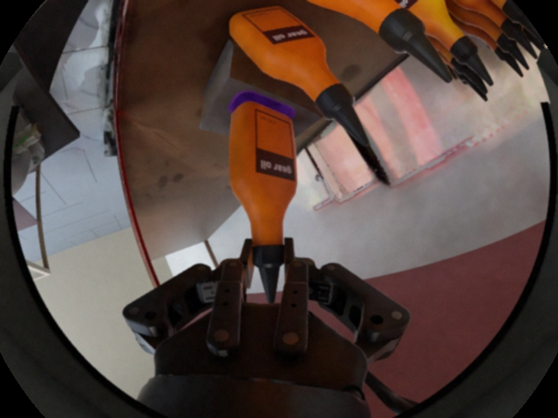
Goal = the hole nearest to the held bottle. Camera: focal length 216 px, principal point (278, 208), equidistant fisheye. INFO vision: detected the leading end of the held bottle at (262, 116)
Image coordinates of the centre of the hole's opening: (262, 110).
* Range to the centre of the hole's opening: 20.9 cm
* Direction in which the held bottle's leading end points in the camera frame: [-0.06, -0.98, 0.21]
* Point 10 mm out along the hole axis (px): (263, 118)
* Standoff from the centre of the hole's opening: 7 mm
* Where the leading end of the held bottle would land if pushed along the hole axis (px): (262, 110)

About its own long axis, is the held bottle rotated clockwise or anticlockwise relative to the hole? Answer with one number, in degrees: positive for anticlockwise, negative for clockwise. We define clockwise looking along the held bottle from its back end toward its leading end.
-4

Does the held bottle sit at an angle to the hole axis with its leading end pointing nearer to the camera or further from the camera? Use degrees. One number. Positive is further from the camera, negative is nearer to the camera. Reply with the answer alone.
-3

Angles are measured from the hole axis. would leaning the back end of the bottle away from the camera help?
no

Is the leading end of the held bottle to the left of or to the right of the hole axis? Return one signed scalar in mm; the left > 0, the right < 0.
0
